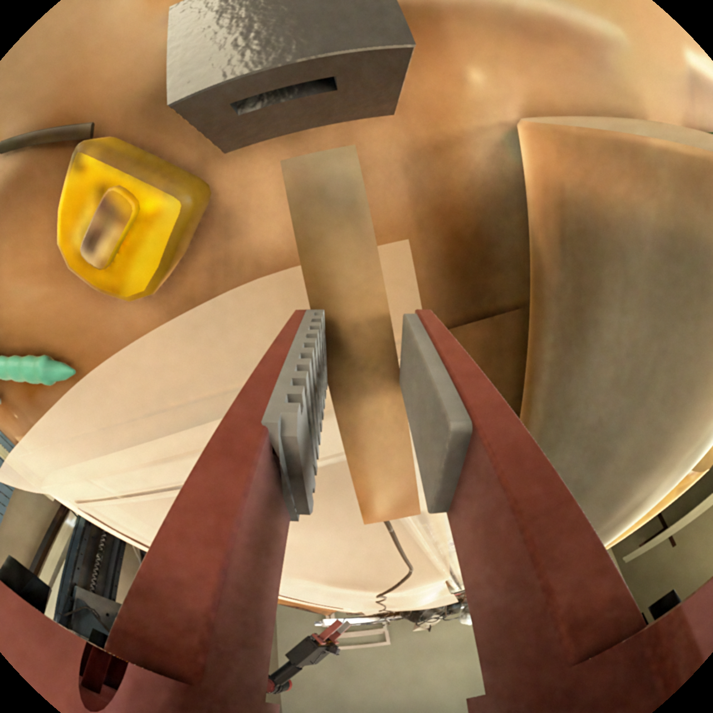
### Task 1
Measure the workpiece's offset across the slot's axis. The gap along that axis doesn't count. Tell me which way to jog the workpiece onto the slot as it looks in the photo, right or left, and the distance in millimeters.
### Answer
Left, 5 millimeters
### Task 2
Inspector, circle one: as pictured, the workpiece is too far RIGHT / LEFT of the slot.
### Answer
Right
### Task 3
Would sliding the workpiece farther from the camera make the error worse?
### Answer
Yes
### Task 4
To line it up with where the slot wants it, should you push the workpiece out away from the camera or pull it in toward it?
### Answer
Pull in
